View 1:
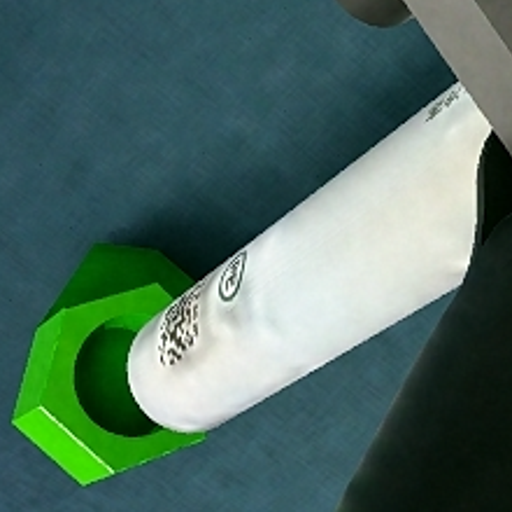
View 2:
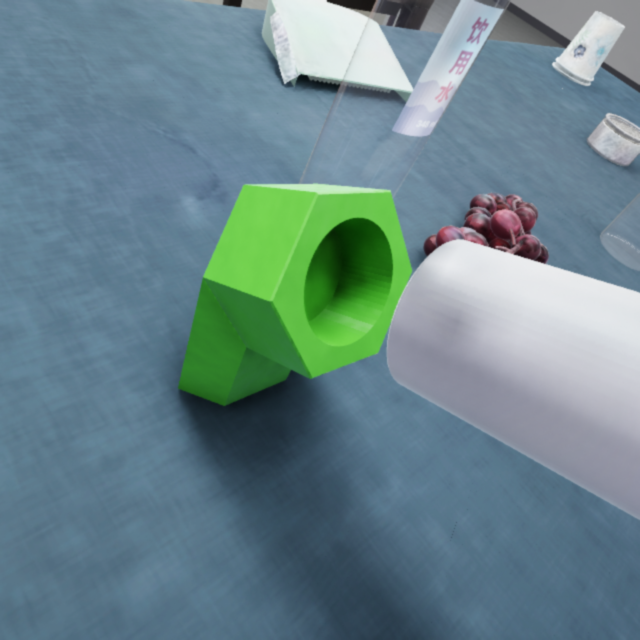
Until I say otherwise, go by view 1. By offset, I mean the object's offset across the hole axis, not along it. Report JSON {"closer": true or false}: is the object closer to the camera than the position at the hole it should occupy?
{"closer": false}
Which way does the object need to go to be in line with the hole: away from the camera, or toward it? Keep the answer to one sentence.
It needs to go toward the camera.
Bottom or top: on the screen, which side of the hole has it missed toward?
bottom
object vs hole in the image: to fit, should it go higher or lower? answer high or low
high
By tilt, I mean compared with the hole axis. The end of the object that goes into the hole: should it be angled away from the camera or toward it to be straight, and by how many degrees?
Away from the camera, 7°
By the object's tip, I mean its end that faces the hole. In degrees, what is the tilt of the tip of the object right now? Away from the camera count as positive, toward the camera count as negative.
-7°
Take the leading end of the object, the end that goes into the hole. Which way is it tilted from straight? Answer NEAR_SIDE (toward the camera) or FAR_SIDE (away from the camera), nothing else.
NEAR_SIDE
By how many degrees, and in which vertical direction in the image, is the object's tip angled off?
4° down
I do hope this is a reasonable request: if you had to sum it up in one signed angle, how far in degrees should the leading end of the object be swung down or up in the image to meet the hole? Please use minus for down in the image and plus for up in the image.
+4°
